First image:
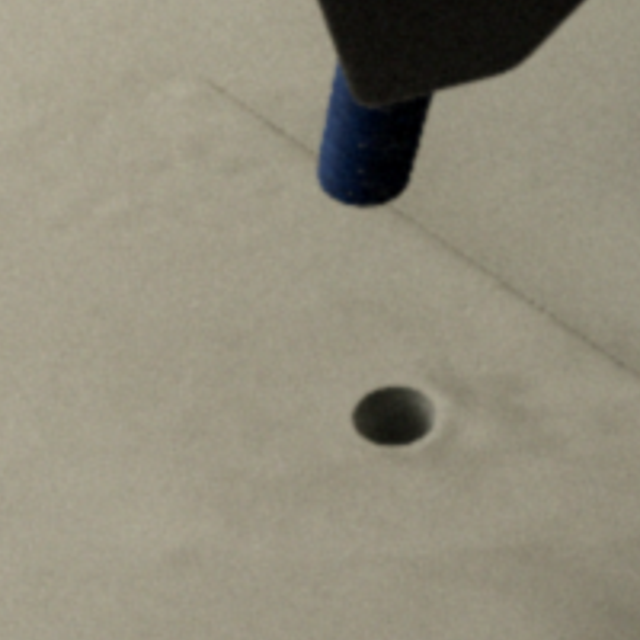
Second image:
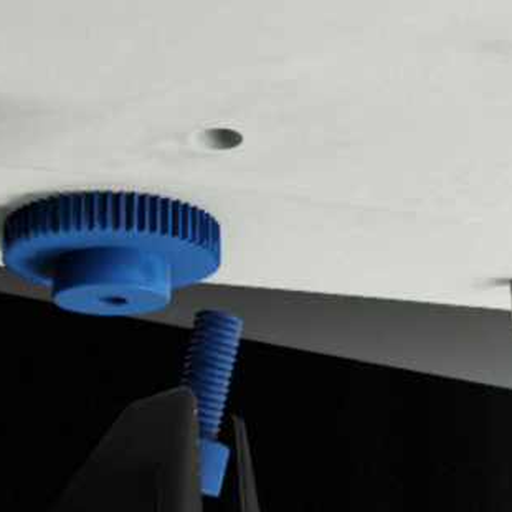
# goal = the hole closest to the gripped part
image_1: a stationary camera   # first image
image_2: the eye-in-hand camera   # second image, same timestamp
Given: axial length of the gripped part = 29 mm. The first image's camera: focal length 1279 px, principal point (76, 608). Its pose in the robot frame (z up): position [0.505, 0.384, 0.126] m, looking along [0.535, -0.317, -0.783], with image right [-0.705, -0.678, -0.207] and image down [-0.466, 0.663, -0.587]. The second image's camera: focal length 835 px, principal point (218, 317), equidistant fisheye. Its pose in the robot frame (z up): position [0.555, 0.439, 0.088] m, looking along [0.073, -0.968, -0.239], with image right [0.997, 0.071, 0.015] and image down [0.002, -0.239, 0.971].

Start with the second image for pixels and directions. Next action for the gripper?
Tilt the gripped part's back end 14 degrees right, pivoting on its leading end. Shift the gripped part 4.9 mm to the far side. Then push it straight in.
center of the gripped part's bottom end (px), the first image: (362, 174)
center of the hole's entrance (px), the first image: (395, 415)
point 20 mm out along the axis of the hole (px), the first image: (392, 272)
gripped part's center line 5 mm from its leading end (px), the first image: (373, 128)
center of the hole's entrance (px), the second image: (217, 140)
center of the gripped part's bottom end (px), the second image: (219, 318)
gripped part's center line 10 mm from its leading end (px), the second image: (205, 376)
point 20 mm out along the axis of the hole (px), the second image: (219, 243)
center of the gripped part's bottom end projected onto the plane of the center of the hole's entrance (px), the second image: (216, 128)
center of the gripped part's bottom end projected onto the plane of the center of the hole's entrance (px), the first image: (372, 444)
